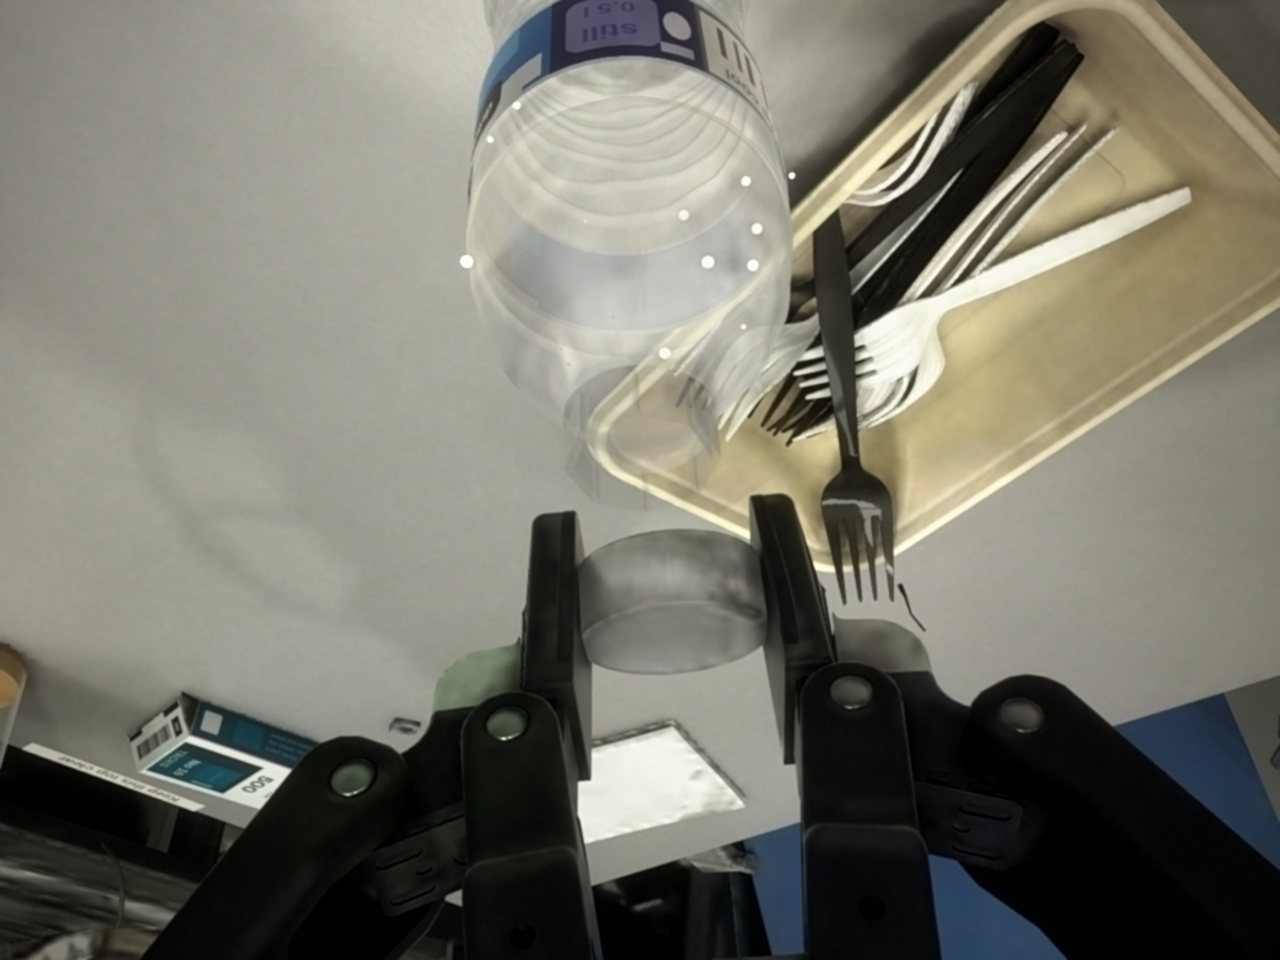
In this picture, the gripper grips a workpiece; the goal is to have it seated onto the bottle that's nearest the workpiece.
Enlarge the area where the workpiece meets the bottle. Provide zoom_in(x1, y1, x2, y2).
zoom_in(450, 290, 840, 680)
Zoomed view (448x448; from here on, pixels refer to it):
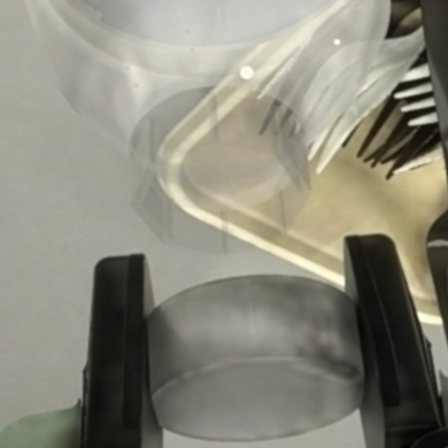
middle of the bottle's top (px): [220, 199]
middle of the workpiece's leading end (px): [250, 322]
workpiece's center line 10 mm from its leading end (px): [257, 390]
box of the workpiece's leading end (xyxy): [141, 270, 358, 366]
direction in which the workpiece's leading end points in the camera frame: [-0.07, -0.86, 0.51]
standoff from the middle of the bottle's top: 11.8 mm
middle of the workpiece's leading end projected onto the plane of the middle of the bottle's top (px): [245, 255]
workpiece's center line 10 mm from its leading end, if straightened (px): [254, 384]

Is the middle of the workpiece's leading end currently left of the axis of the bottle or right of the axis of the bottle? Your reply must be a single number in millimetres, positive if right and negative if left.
3.0

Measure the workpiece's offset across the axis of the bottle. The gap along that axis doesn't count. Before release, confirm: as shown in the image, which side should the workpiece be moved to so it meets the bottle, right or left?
Left

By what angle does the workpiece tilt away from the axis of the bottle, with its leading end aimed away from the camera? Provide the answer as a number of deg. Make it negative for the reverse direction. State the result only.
-10.1

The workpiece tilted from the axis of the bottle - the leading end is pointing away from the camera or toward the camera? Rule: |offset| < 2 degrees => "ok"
toward

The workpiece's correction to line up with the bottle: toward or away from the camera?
Toward

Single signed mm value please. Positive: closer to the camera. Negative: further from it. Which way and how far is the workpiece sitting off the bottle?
-12.3

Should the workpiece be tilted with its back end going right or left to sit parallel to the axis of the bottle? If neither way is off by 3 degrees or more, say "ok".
ok

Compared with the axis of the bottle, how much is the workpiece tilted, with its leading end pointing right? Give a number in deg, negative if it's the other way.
-1.5
